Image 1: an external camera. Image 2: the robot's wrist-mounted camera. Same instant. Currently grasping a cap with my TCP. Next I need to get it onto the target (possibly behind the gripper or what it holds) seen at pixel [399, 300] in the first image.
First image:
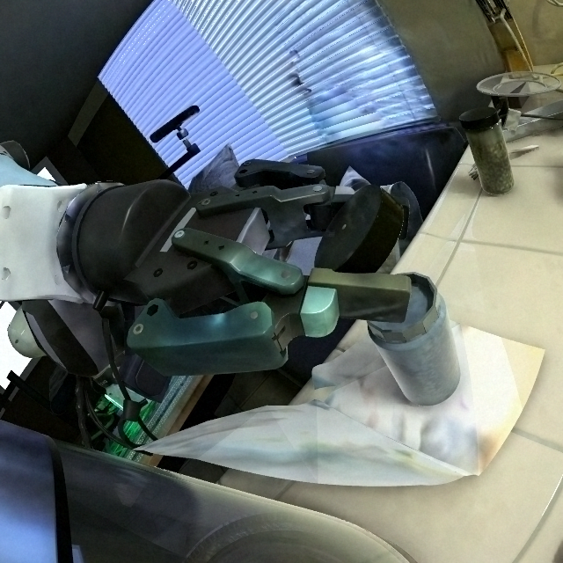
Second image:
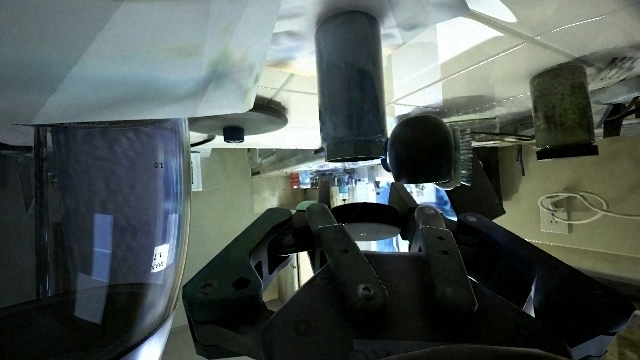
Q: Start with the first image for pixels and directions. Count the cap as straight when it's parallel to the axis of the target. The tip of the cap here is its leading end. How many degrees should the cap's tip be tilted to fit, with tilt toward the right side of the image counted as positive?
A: -26°

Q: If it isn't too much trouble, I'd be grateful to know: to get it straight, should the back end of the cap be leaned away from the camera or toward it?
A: Toward

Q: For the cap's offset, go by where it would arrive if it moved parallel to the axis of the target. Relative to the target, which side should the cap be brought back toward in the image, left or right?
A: Right

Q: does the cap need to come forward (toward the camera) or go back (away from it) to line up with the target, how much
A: forward, 2.8 mm
